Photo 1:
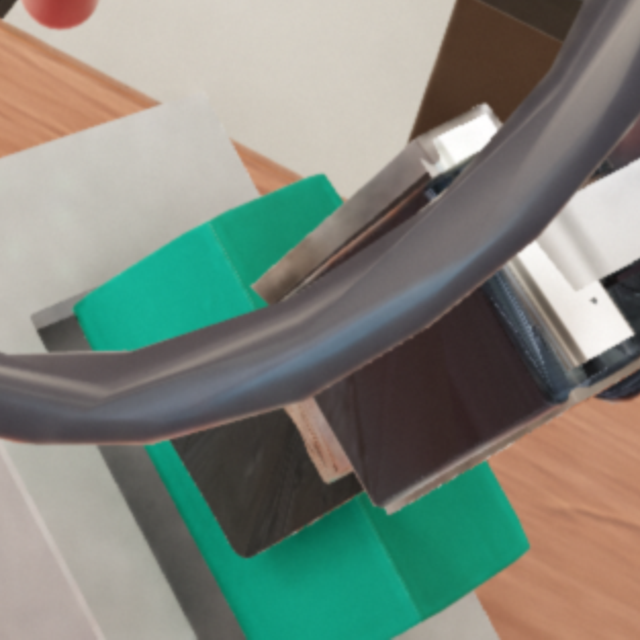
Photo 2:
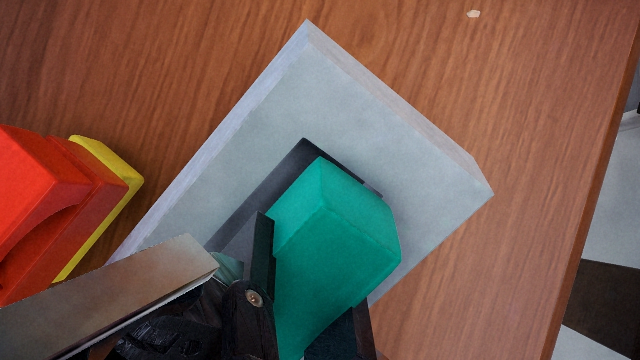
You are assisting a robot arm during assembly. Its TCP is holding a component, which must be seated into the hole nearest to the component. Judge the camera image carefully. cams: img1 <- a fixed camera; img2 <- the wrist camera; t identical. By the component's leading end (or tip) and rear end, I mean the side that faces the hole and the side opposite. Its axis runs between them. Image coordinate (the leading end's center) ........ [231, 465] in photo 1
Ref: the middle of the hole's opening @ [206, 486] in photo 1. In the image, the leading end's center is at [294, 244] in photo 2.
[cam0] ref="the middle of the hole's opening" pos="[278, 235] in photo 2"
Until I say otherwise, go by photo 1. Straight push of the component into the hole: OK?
Not yet. Shift the component 6 mm towards the camera. Then push it straight in.
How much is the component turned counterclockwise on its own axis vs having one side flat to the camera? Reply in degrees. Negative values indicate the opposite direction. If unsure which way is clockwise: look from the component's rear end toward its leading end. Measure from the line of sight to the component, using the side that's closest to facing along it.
-1
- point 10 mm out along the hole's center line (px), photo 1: [254, 459]
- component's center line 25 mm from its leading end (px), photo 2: [292, 295]
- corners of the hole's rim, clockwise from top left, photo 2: [302, 135], [384, 196], [258, 320], [178, 273]
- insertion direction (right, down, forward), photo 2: [-0.03, -0.48, 0.88]
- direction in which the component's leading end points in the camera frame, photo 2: [-0.02, -0.47, 0.88]
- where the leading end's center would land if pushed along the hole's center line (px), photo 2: [294, 243]
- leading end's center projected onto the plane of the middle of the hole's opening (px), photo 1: [226, 468]
